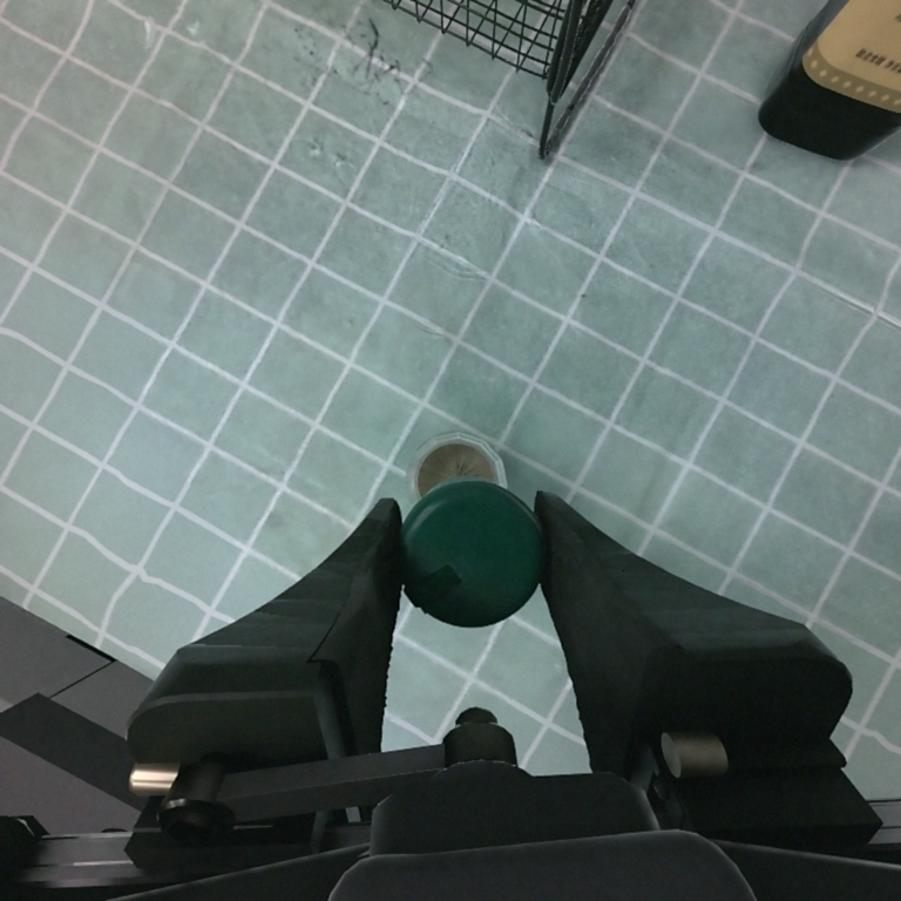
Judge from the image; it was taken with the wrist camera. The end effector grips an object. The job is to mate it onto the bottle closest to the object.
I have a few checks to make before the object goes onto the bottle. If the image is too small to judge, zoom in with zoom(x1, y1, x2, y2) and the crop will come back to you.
zoom(310, 400, 630, 720)
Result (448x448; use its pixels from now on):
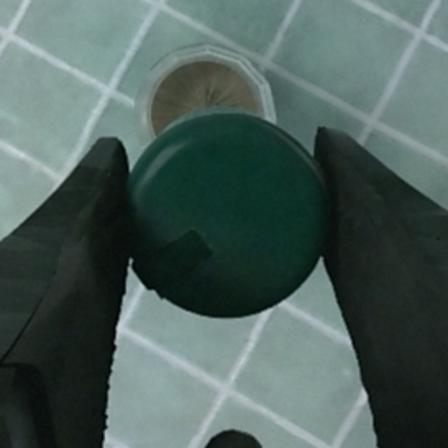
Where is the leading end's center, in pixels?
[220, 183]
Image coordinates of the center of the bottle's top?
[203, 116]
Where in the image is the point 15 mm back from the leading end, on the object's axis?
[222, 208]
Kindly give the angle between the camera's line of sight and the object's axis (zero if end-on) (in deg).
17
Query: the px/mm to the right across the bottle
4.6
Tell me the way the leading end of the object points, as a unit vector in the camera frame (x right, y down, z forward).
[0.02, -0.11, 0.99]
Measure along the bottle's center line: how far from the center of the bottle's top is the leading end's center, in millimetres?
Can't tell exactly from nearly end-on: probably 0 to 9 mm. A look from the side would settle it.
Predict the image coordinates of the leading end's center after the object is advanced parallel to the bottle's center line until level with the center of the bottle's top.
[220, 181]
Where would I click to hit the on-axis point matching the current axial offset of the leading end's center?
[203, 116]
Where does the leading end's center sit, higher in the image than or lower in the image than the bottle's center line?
Lower
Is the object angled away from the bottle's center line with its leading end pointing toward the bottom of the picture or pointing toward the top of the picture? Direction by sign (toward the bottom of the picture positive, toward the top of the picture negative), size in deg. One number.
-8
